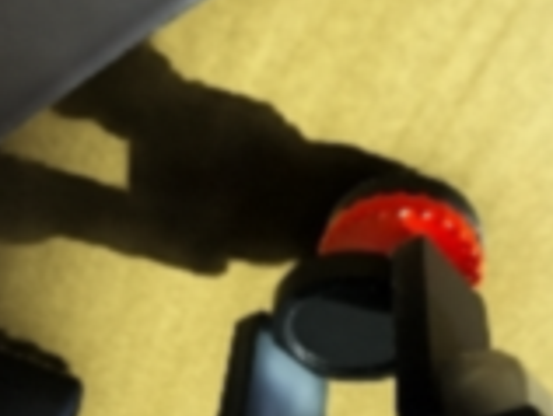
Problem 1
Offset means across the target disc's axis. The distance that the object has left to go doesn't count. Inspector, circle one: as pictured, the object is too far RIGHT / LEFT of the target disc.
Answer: Left
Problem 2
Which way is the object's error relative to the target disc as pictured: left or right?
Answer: Left
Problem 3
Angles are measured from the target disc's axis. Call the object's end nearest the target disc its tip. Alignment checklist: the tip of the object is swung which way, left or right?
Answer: left
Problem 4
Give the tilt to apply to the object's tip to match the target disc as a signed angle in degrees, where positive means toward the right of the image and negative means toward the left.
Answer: +3°
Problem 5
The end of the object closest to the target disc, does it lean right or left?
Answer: It leans left.
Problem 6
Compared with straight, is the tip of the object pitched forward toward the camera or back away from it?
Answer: The tip is pitched forward toward the camera.
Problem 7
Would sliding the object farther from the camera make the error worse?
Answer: Yes
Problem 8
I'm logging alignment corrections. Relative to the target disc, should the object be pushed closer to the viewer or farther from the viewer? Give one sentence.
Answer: It should be pushed closer to the viewer.
